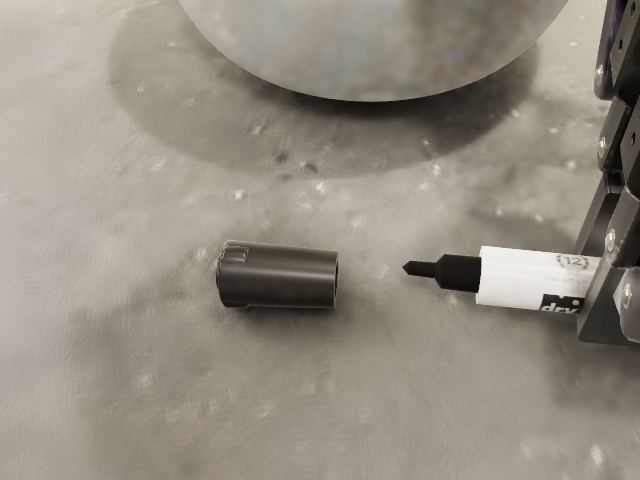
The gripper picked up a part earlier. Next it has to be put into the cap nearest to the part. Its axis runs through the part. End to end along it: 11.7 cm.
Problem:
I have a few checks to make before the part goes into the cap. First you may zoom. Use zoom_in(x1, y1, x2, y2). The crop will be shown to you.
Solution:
zoom_in(320, 150, 570, 400)
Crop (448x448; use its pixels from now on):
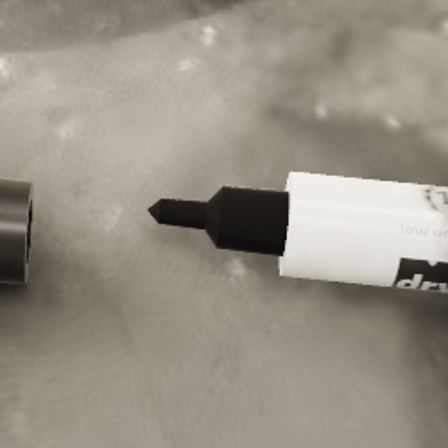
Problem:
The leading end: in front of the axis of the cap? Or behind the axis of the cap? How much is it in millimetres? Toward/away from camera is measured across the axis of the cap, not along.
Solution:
Can't tell exactly from this view: probably between 11.0 mm in front and 9.0 mm behind. I'd look again from closer, or from another side.
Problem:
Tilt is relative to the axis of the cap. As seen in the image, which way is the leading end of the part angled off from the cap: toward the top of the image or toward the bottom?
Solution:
top
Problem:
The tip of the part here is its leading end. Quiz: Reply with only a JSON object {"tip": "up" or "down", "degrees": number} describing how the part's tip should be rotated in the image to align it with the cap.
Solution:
{"tip": "down", "degrees": 2.1}
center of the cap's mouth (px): (29, 232)
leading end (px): (146, 209)
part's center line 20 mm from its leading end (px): (278, 222)
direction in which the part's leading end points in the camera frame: [-0.99, -0.10, 0.13]
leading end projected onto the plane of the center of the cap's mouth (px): (29, 201)
